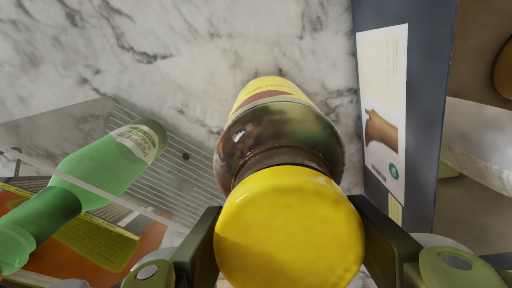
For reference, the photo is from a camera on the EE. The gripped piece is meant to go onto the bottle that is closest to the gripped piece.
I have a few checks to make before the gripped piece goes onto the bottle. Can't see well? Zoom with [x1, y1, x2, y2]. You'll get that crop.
[170, 88, 370, 288]
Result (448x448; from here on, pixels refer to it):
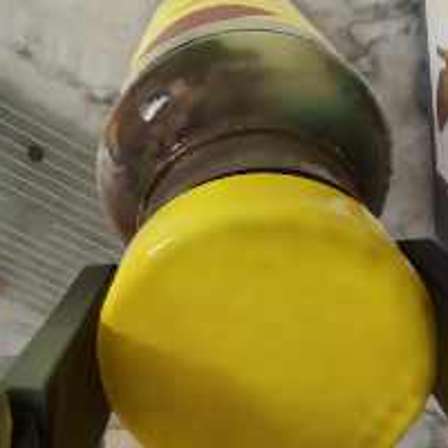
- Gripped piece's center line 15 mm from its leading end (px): (266, 370)
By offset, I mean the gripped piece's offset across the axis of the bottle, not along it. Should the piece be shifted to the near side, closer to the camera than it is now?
Yes
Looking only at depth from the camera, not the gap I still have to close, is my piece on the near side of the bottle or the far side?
It's on the far side.
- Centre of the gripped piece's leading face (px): (257, 308)
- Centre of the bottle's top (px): (256, 271)
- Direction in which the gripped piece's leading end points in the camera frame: [0.05, -0.26, 0.96]
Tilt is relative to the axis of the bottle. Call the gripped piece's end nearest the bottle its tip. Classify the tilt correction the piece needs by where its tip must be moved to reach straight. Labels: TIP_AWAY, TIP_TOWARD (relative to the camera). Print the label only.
TIP_TOWARD
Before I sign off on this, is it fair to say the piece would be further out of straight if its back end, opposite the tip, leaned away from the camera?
No
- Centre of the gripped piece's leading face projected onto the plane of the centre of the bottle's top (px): (254, 283)
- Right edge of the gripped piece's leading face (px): (409, 292)
